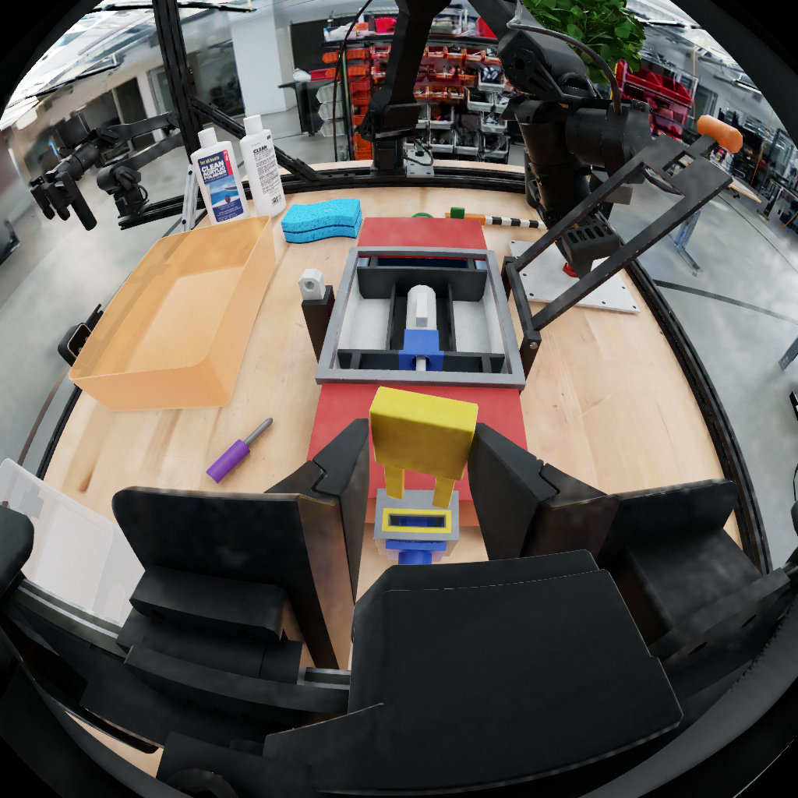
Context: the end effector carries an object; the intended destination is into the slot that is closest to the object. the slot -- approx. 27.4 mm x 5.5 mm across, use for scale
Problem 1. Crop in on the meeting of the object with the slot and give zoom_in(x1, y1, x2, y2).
zoom_in(310, 390, 500, 580)
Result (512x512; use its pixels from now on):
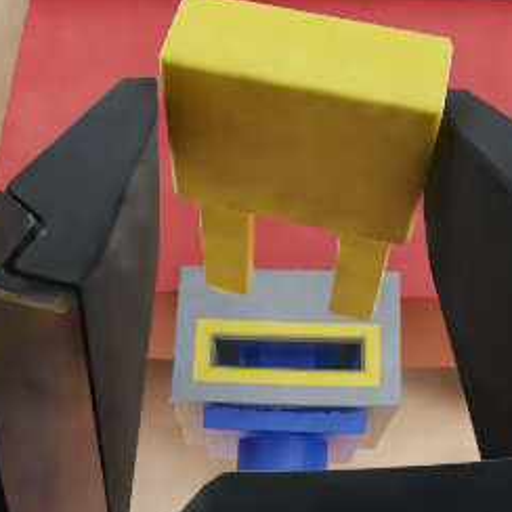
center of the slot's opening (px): (287, 353)
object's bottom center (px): (290, 302)
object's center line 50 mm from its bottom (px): (303, 109)
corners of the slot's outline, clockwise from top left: (211, 333), (365, 337), (365, 371), (209, 367)
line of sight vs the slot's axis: 16°
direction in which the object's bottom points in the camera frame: [0.01, 0.67, 0.74]
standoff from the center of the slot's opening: 3.00 cm
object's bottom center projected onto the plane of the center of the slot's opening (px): (285, 354)
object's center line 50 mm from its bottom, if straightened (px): (301, 156)

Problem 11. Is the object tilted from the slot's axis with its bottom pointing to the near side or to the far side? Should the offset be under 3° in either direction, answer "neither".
near side

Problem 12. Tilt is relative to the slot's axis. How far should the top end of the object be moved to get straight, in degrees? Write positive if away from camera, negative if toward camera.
-7°

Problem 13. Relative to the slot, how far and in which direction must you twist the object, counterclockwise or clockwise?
Twist it 12° counterclockwise.

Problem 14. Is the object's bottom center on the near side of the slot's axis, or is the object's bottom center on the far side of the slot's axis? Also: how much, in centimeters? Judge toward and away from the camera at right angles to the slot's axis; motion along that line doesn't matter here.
near side, 0.03 cm

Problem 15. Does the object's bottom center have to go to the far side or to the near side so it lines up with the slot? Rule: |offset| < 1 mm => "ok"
ok

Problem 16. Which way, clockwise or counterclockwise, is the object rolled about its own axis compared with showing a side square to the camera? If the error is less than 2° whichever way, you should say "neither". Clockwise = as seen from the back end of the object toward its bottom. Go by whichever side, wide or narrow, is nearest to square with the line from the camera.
clockwise

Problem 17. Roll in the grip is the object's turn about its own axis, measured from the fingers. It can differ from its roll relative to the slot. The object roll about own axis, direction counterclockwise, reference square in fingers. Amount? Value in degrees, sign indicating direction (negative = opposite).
-15
